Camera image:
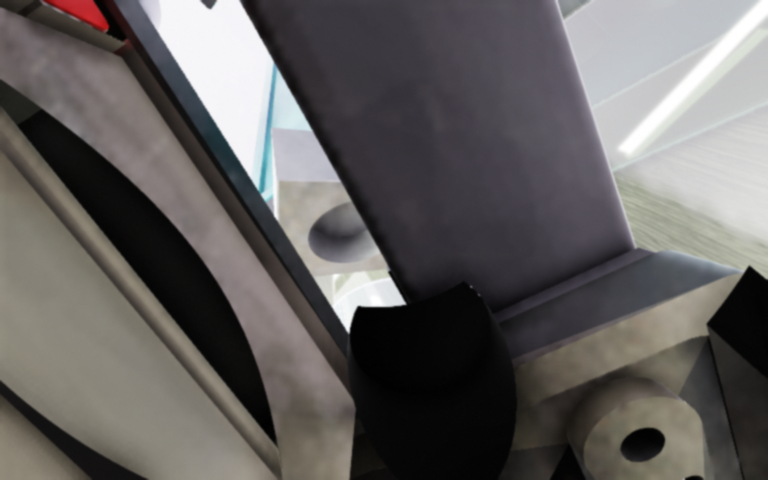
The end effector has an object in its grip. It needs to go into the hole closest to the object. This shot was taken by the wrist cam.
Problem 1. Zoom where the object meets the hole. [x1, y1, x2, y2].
[240, 160, 450, 370]
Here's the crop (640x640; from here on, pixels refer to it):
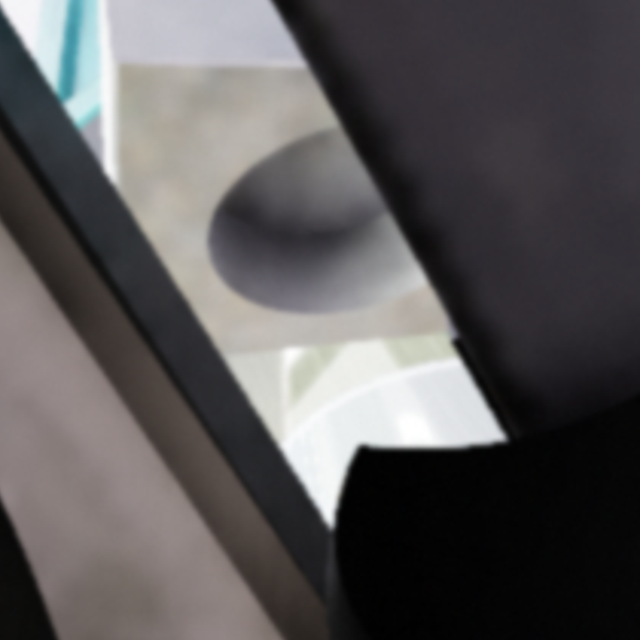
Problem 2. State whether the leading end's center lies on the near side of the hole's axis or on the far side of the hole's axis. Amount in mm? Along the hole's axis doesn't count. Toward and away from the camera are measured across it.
9 mm to the far side
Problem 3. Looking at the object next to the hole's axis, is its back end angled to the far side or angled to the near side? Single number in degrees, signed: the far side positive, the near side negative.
-1
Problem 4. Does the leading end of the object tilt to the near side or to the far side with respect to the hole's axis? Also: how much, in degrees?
1° to the far side
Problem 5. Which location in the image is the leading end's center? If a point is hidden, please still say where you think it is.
(418,440)
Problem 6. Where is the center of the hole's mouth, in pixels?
(356,228)
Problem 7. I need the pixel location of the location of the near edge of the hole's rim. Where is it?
(326,128)
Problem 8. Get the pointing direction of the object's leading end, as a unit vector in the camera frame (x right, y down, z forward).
[-0.28, -0.75, 0.60]
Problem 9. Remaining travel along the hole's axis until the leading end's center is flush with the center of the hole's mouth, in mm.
30 mm
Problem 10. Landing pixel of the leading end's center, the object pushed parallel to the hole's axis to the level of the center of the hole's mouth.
(365,262)
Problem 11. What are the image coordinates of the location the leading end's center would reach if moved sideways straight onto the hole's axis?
(411,411)
